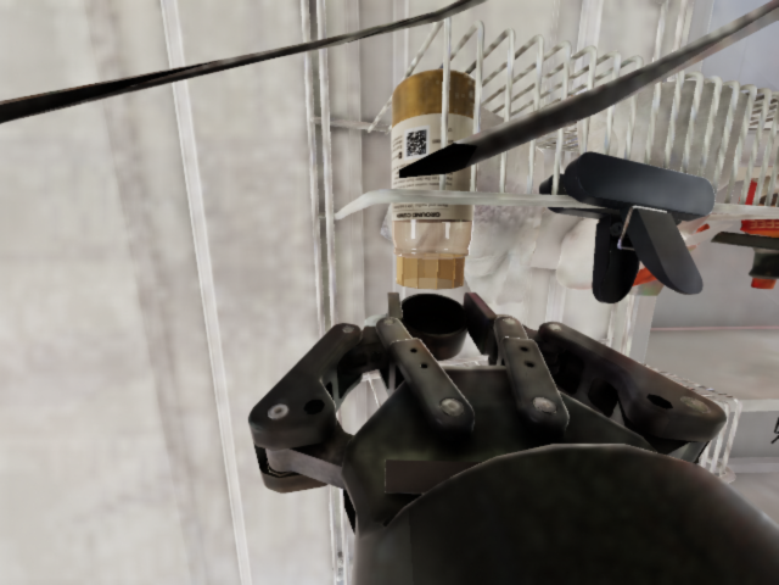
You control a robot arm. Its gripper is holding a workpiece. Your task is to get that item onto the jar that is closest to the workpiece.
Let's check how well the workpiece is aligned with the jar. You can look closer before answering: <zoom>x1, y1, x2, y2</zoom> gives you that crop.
<zoom>350, 250, 500, 400</zoom>
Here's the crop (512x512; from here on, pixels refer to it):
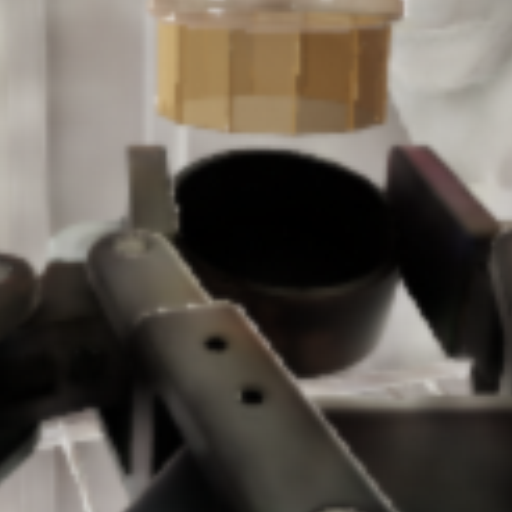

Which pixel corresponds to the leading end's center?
[281, 214]

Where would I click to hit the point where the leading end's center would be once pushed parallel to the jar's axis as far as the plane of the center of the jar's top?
[285, 110]

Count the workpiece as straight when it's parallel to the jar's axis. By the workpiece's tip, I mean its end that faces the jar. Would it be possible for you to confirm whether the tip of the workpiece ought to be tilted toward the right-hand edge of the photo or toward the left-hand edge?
It ought to be tilted toward the left-hand edge.

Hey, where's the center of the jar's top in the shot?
[270, 113]

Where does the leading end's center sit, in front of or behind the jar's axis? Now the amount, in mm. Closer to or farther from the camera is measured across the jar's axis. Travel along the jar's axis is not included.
Can't tell exactly from this view: probably between 9.0 mm in front and 8.0 mm behind. A closer look or another angle would help.

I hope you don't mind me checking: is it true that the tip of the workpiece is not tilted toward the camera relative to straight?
No

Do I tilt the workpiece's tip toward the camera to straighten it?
No.

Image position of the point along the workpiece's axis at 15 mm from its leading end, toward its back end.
[272, 278]

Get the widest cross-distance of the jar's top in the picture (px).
227 px

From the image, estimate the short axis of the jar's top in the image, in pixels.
39 px

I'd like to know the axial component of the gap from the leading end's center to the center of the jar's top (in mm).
18.7 mm
